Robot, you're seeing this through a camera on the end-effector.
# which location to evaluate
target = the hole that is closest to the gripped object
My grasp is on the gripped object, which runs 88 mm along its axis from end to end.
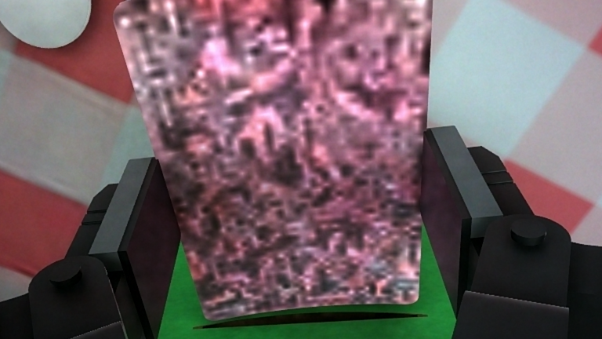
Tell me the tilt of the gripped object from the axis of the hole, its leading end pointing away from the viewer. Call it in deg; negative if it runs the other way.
13

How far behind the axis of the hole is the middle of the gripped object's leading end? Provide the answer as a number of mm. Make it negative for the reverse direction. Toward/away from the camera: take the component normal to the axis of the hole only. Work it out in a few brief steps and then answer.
Leading end at [310, 309], hole at [309, 317]
Gap along the axis ≈ 2.6 mm
Pushed straight in, it lands at [311, 317]
Its miss has a component of 0.2 px away from the viewer
Scale that way ≈ 2.29 px/mm
Offset = 0.2 / 2.29 = 0.1 mm
=> 0.1

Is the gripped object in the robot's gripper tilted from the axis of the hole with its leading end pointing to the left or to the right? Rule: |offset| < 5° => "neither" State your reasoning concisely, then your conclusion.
Leading end at [310, 309]
50 mm back along its center line: [291, 158]
If it were straight, that would be at [299, 134]
The difference has a component of 9.8 px to the left
At about 4.51 px/mm, that's 9.8 / 4.51 = 2.2 mm
Its rear end leans asin(2.2 / 50) = 3° that way, so its leading end points to the right
=> neither

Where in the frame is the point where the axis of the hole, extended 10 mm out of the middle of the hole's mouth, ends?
[307, 287]

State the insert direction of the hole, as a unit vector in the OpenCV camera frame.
[0.07, 0.87, 0.49]

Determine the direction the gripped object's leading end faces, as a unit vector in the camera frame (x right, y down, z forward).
[0.12, 0.74, 0.66]

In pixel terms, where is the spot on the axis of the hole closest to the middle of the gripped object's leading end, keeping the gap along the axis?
[308, 310]

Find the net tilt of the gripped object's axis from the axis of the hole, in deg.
13°
